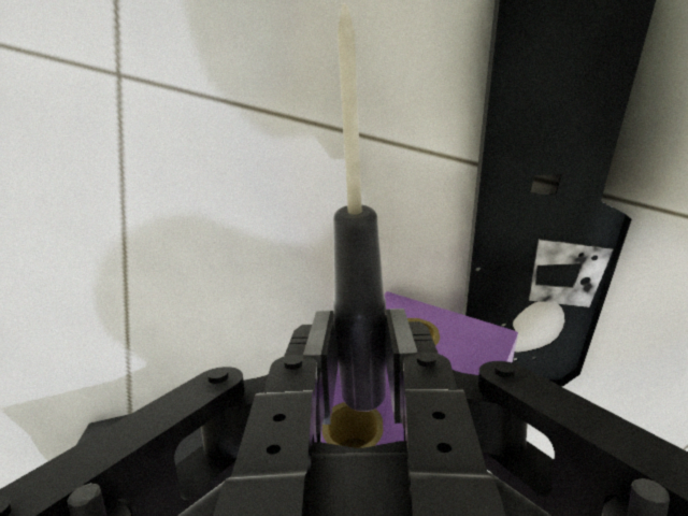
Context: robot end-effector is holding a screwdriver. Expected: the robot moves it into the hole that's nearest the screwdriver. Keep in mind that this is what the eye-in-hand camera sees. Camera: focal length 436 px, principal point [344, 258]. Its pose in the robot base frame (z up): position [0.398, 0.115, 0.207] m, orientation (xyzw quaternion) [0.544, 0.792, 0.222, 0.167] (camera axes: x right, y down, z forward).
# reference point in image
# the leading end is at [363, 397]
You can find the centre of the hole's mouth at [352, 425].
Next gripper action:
Move the screwdriver 5 mm left and 3 mm to the near side. Then push it straight in.

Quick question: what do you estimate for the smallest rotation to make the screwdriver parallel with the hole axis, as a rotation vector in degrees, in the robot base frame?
[0, 0, 0]
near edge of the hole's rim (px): [353, 448]
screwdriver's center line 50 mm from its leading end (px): [359, 296]
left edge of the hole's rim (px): [327, 426]
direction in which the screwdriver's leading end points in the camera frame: [0.06, 0.85, 0.53]
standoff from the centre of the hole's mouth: 14 mm
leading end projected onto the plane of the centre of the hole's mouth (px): [364, 419]
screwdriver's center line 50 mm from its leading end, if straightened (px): [359, 297]
